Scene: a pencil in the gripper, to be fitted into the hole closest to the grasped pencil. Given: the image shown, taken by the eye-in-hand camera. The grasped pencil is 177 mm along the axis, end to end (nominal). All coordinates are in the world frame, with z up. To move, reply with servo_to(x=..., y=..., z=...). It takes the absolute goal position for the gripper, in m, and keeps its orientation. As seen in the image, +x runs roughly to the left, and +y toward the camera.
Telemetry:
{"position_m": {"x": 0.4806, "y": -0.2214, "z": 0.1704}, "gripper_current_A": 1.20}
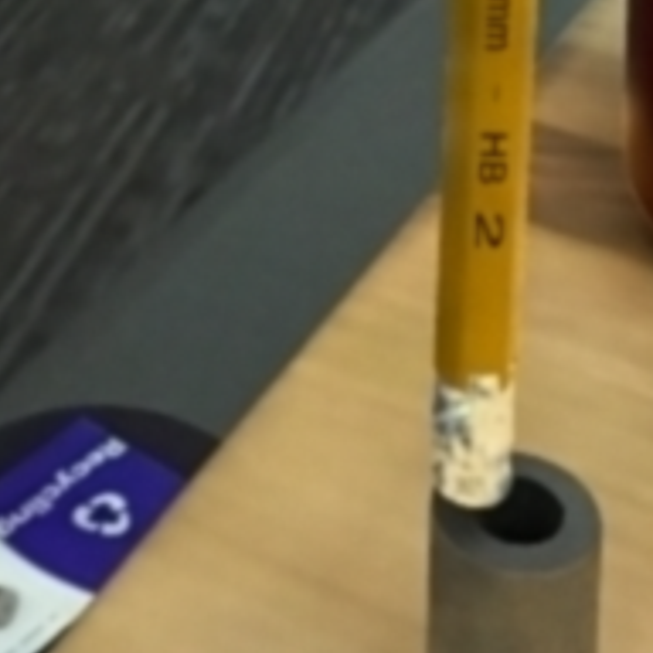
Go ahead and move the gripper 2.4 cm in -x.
servo_to(x=0.4566, y=-0.2214, z=0.1704)
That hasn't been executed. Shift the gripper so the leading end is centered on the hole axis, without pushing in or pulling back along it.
servo_to(x=0.4762, y=-0.2229, z=0.1704)
